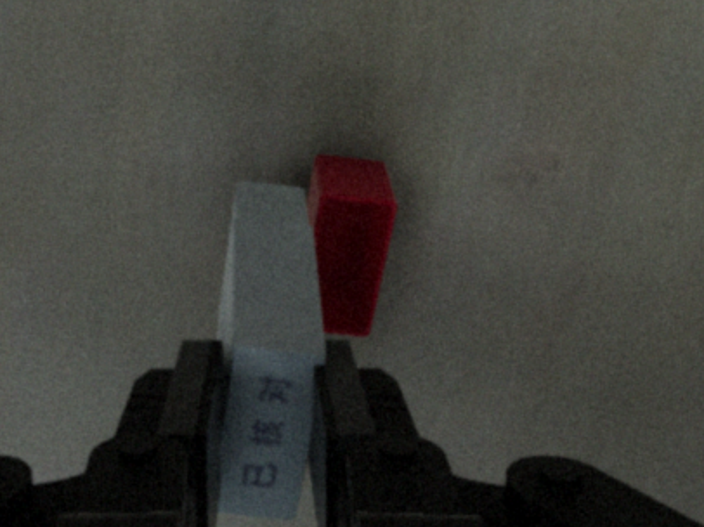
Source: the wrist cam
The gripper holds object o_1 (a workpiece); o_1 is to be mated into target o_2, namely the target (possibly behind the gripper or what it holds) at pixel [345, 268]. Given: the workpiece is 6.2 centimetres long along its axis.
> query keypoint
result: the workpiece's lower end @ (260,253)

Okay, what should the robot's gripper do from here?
Tilt the workpiece's rear end 2° farther from the camera, pivoting on its leading end. Shift the workpiece 19.1 mm right and 7.6 mm farther from the camera. Then guide it straight in.
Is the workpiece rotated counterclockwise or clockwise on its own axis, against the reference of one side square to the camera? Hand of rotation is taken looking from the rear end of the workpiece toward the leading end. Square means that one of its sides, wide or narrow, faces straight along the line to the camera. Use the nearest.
clockwise
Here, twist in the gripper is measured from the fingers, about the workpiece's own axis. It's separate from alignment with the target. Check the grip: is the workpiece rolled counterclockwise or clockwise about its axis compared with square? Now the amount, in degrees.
clockwise, 8°
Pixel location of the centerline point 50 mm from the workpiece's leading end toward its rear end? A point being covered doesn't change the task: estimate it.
(264,391)
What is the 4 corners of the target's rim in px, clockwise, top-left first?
(324,197), (393,205), (366,334), (300,327)
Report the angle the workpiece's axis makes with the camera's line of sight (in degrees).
29°
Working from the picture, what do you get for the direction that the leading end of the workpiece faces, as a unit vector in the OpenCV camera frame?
[0.01, -0.37, 0.93]
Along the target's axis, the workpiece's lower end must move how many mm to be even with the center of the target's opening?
3.0 mm
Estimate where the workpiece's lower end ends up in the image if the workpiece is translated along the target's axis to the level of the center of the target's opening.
(260,246)
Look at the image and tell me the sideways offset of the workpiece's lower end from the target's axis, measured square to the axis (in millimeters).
20.5 mm
